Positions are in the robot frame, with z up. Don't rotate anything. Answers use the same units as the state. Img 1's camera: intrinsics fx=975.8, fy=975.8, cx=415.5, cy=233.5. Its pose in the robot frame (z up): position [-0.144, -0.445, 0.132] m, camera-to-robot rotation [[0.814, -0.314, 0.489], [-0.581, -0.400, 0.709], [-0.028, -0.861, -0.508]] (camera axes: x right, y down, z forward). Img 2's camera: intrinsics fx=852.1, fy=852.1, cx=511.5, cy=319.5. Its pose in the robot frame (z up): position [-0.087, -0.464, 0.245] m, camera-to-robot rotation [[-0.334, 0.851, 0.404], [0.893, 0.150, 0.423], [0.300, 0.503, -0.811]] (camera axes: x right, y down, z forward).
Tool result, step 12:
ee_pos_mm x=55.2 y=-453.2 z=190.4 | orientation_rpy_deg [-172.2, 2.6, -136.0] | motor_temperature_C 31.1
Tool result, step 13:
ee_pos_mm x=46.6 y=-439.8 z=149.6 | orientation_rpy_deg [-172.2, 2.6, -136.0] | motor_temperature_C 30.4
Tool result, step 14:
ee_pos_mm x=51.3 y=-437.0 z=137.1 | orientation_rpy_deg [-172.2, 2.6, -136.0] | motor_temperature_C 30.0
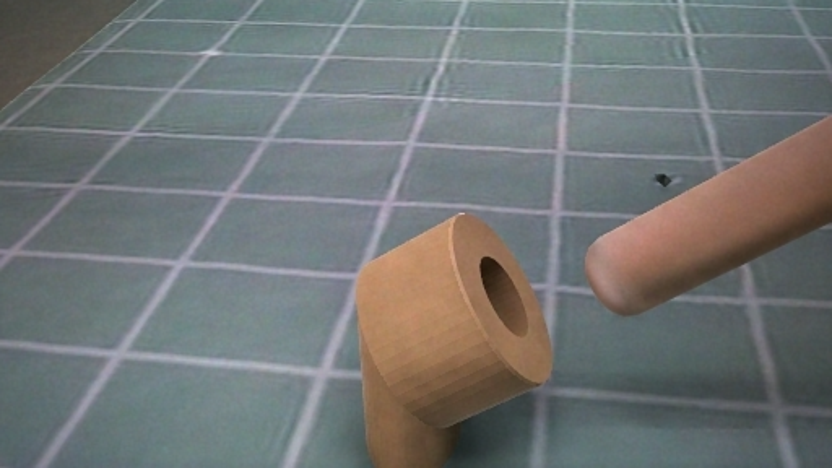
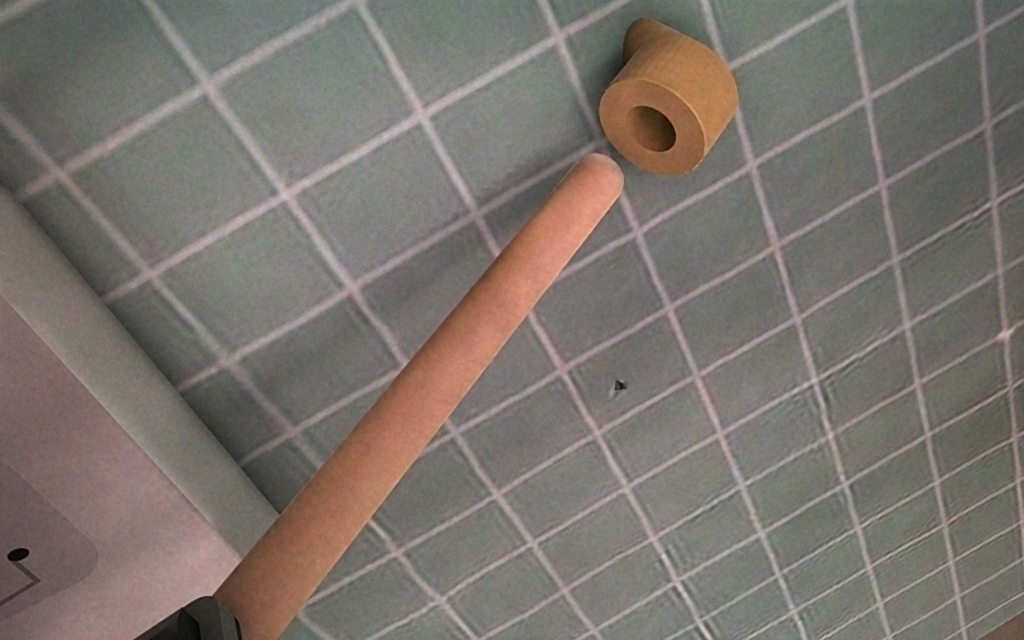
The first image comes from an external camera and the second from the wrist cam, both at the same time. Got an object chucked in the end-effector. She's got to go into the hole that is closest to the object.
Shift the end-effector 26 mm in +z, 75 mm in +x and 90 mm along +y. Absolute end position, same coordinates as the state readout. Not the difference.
x=126.3 y=-347.0 z=163.1
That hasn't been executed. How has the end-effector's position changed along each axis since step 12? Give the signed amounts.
x=-3.9 y=16.2 z=-53.3
